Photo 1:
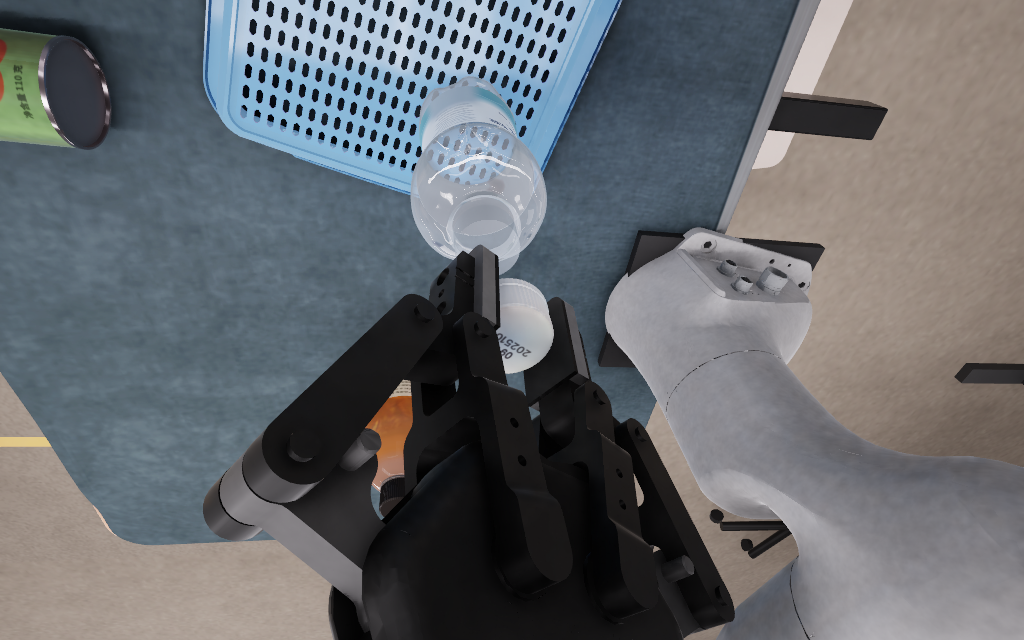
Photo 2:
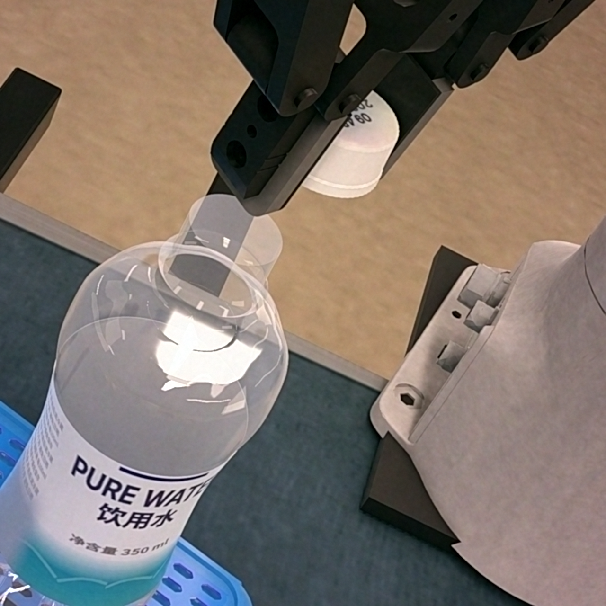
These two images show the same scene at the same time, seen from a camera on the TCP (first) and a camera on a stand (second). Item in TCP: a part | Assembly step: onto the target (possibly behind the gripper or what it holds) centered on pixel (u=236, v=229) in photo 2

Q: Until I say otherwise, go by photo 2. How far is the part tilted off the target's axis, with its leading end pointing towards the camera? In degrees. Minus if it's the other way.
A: +1
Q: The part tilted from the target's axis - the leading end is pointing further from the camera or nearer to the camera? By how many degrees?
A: 1° nearer
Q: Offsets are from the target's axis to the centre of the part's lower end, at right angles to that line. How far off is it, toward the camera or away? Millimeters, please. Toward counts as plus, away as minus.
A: -5.0 mm
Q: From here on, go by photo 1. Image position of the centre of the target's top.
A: [487, 249]
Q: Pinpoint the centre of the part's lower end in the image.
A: [504, 315]
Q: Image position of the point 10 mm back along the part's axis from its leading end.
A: [508, 332]
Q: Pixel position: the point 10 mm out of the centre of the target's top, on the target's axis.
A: [489, 263]
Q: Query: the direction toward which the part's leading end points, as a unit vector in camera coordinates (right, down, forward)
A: [-0.15, -0.58, 0.80]
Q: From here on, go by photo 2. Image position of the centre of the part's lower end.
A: [320, 155]
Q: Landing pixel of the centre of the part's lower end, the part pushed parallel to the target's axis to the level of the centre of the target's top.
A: [276, 236]
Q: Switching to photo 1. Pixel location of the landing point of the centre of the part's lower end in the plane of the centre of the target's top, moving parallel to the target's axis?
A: [496, 272]
